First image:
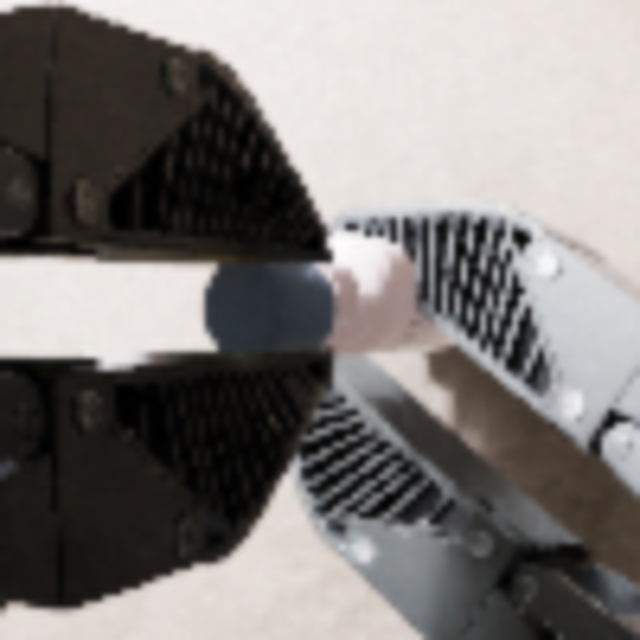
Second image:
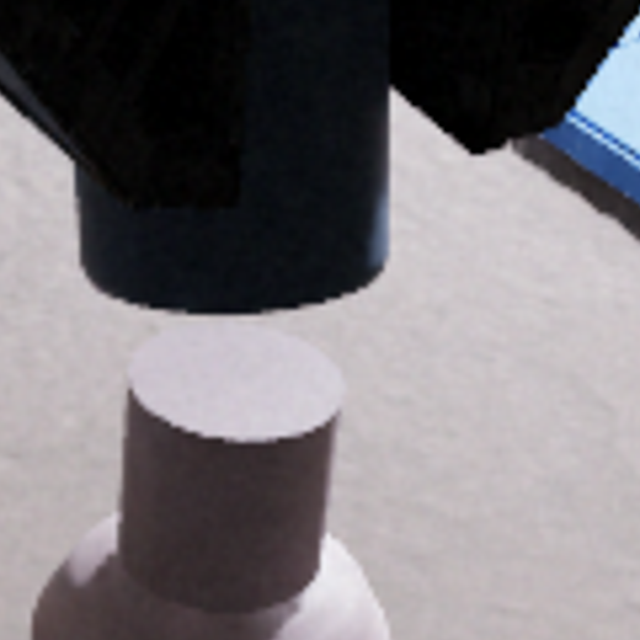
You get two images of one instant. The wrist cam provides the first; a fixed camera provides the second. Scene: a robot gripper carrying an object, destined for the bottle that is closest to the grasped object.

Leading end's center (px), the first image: (300, 308)
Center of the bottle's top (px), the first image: (303, 293)
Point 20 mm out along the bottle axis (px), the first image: (249, 291)
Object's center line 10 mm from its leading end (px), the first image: (259, 308)
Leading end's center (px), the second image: (235, 274)
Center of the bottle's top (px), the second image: (236, 378)
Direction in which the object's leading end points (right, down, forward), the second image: [0.03, 0.86, 0.50]
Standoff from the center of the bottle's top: 8 mm
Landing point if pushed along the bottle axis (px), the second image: (222, 418)
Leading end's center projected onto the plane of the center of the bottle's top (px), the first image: (321, 308)
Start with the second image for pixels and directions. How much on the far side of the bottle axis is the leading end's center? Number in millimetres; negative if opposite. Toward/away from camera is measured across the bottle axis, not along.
-4
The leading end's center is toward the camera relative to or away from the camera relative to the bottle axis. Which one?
Toward
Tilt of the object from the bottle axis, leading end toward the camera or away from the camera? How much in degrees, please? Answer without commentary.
12° toward
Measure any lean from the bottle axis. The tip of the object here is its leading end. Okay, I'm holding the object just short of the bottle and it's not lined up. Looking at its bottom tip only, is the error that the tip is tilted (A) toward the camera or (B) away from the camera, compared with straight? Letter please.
A
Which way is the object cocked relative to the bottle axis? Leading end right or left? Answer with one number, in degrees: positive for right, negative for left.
7
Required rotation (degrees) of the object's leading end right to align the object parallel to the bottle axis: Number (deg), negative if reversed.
-7
